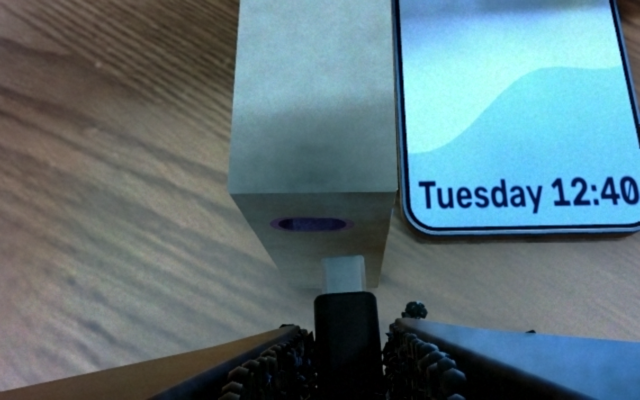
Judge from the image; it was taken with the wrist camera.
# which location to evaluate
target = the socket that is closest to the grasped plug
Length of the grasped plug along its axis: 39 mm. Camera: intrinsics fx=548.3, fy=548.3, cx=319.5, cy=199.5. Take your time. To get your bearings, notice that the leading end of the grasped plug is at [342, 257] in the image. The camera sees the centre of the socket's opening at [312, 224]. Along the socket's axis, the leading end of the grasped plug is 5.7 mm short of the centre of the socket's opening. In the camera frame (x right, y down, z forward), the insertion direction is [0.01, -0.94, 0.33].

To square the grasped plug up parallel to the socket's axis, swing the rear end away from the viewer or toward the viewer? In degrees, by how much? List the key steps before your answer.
If it were straight, the grasped plug would be seen about 77° from end-on
It's seen about 71° from end-on
Its rear end leans 77 - 71 = 6° toward the viewer, so its leading end points away from the viewer
Answer: 6° away

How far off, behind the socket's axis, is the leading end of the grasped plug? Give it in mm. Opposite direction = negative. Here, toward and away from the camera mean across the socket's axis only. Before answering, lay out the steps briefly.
Leading end at [342, 257], socket at [312, 224]
Gap along the axis ≈ 5.7 mm
Pushed straight in, it lands at [341, 229]
Its miss has a component of 4.5 px away from the viewer
Scale that way ≈ 1.46 px/mm
Offset = 4.5 / 1.46 = 3.1 mm
Answer: 3.1

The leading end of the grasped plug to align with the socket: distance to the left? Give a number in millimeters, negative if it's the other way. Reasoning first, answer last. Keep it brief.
Leading end at [342, 257], socket at [312, 224]
Gap along the axis ≈ 5.7 mm
Pushed straight in, it lands at [341, 229]
Its miss has a component of 29.7 px to the right
Scale that way ≈ 5.18 px/mm
Offset = 29.7 / 5.18 = 5.7 mm
Answer: 5.7
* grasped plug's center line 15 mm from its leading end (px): [347, 336]
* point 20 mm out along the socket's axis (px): [310, 332]
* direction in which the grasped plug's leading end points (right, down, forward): [-0.05, -0.91, 0.42]
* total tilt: 7°
